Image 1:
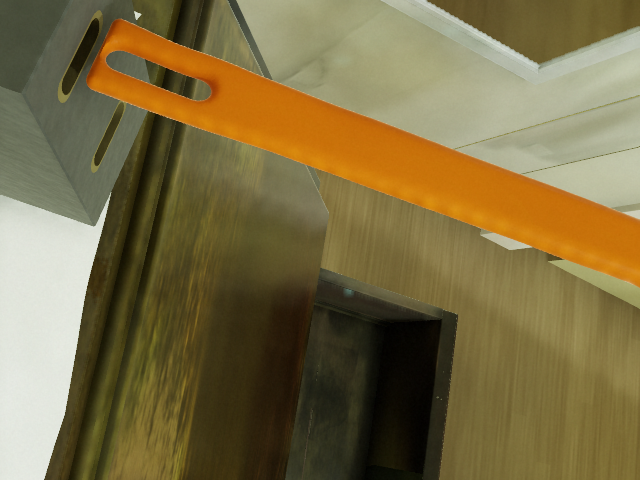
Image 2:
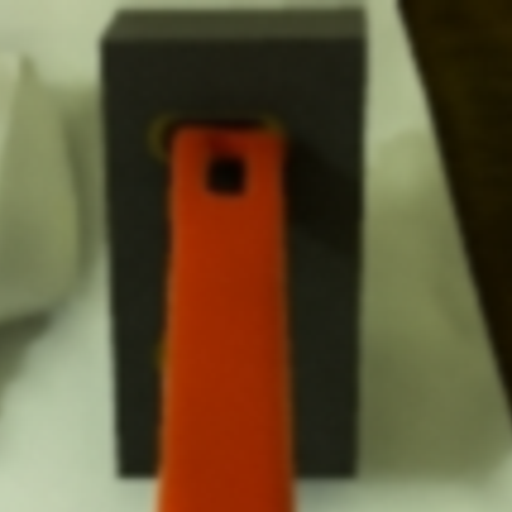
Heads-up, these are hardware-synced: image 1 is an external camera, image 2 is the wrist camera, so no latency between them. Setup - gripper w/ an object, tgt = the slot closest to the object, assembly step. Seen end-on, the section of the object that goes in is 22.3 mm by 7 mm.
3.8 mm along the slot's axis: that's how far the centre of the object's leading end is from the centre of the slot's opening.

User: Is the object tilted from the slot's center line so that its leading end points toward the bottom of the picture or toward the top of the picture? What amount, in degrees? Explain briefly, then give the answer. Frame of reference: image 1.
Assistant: Leading end at (98, 51)
50 mm back along its center line: (275, 119)
If it were straight, that would be at (276, 112)
The difference has a component of 7.1 px toward the bottom of the picture
At about 3.73 px/mm, that's 7.1 / 3.73 = 1.9 mm
Its rear end leans asin(1.9 / 50) = 2° that way, so its leading end points toward the top of the picture
Answer: up, 2°

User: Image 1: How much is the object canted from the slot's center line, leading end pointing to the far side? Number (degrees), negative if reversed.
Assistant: -10

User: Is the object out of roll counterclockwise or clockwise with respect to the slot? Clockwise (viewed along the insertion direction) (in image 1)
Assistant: clockwise
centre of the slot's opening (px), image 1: (81, 56)
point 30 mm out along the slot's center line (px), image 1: (188, 92)
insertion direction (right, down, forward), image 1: [-0.95, -0.32, 0.01]
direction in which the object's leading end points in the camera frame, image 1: [-0.93, -0.33, -0.17]
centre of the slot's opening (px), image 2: (216, 139)
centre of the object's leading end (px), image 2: (229, 141)
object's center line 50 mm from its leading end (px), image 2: (227, 254)
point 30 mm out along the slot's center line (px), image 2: (207, 176)
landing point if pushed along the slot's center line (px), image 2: (230, 136)
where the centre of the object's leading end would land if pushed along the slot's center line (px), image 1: (85, 47)

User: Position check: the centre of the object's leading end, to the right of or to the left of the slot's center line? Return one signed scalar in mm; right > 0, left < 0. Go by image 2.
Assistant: 2.7
